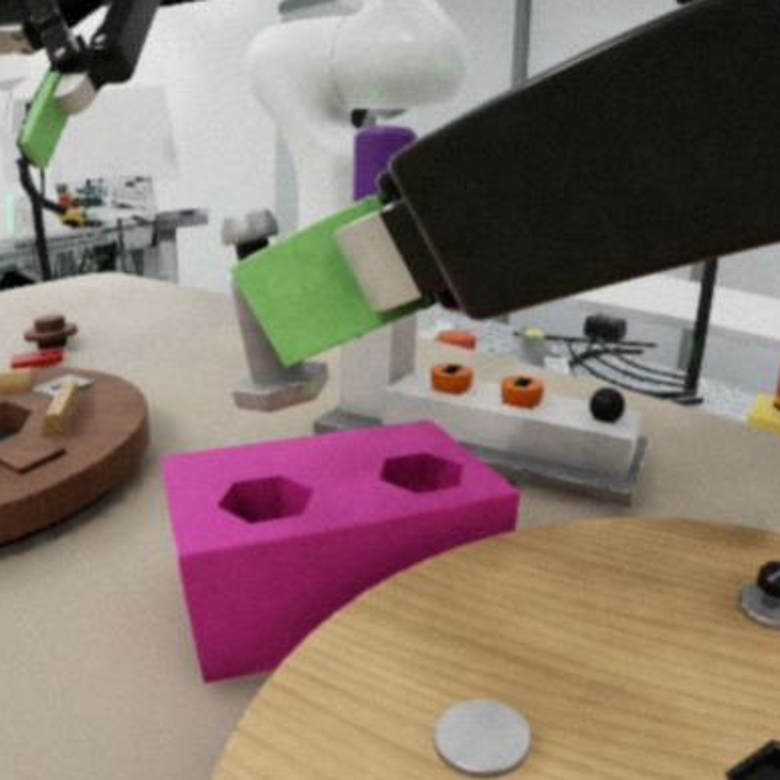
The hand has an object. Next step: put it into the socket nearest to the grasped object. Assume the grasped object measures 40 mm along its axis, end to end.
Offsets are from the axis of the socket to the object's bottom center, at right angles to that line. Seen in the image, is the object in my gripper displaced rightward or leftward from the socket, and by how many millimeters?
Rightward, 5.2 mm
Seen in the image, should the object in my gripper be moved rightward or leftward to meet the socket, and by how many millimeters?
Leftward, 5.2 mm
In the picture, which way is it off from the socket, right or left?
right
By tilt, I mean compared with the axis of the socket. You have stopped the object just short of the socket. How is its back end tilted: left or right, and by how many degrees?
Left, 10.6°
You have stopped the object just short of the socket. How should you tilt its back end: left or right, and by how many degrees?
Right, 10.6°
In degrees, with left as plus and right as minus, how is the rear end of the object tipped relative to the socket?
+10.6°
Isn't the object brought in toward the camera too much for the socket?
No
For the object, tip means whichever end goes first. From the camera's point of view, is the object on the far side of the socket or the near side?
The far side
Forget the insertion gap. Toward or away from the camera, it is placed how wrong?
Too far away from the camera
